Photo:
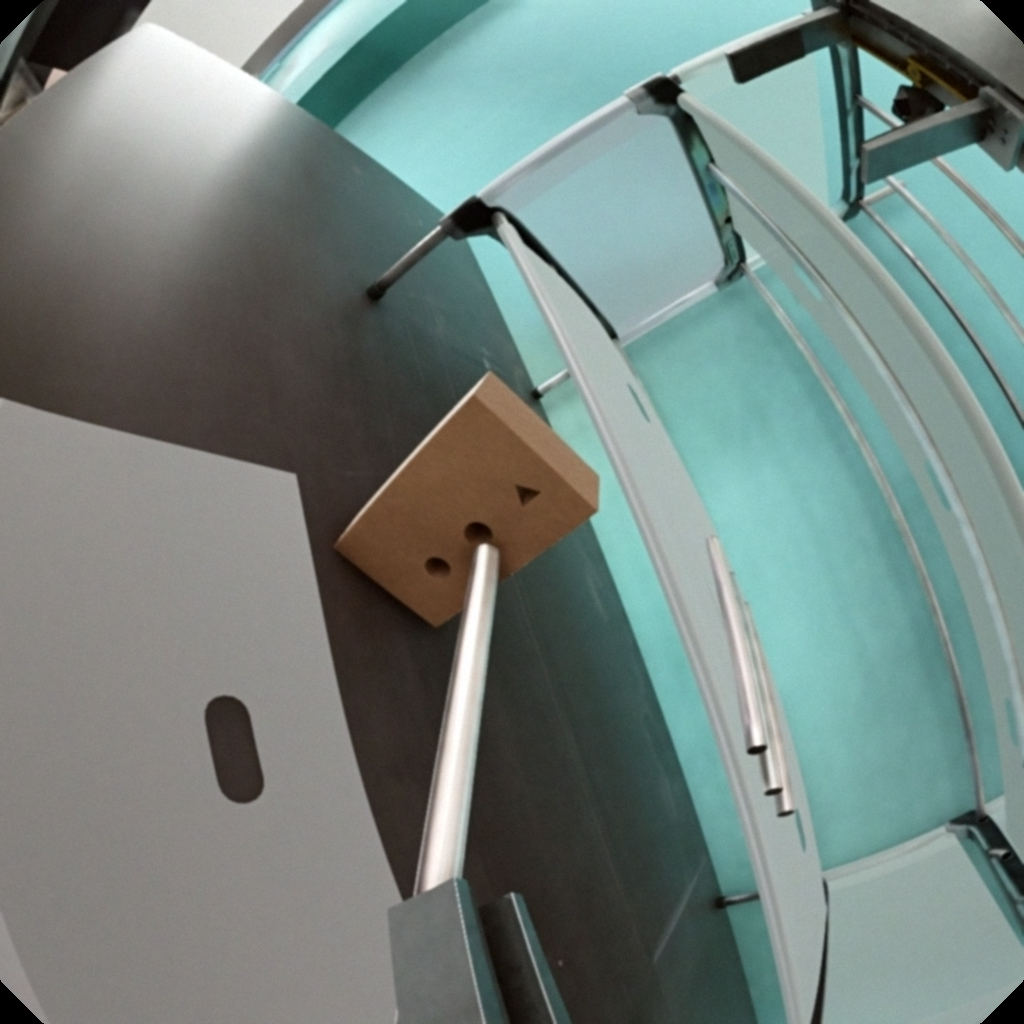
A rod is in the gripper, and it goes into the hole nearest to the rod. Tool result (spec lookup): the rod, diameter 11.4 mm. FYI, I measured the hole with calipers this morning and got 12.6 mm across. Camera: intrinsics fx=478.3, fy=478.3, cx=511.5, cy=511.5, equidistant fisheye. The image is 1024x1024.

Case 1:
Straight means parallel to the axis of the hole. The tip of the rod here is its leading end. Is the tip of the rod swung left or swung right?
It's swung left.

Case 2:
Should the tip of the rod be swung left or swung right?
It should be swung right.

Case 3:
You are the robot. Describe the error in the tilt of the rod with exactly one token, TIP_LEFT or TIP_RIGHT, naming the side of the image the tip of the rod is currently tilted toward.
TIP_LEFT

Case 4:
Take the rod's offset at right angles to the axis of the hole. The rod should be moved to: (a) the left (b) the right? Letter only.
a

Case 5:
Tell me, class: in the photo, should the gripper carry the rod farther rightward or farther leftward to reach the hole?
It should carry it farther leftward.

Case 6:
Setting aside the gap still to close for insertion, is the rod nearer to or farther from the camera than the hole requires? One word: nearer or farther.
farther

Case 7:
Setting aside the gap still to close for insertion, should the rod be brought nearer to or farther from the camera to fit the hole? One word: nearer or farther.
nearer

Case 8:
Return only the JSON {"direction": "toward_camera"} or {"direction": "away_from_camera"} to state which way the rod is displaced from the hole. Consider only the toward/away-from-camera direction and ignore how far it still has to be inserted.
{"direction": "away_from_camera"}
